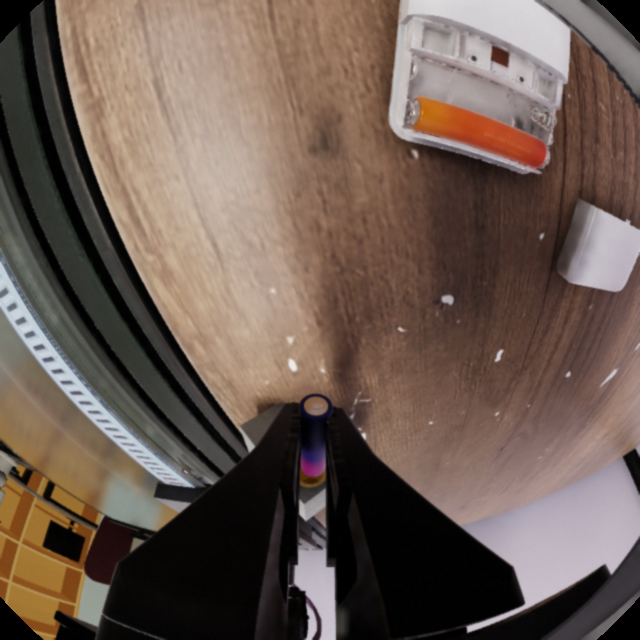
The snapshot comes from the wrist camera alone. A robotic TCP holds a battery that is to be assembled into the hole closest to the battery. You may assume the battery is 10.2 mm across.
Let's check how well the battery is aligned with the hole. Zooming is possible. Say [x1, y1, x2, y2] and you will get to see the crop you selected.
[260, 400, 380, 520]
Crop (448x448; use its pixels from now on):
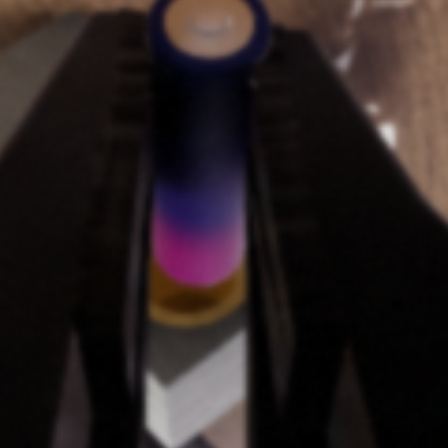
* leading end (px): (198, 247)
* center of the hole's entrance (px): (185, 263)
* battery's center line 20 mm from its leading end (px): (202, 163)
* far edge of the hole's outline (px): (185, 214)
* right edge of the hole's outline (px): (242, 262)
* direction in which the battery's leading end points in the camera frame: [-0.04, 0.81, 0.59]
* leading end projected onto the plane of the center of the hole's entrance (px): (198, 279)
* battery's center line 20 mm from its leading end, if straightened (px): (198, 165)

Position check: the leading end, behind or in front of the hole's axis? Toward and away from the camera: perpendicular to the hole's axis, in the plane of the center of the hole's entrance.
in front

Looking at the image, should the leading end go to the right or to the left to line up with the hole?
left
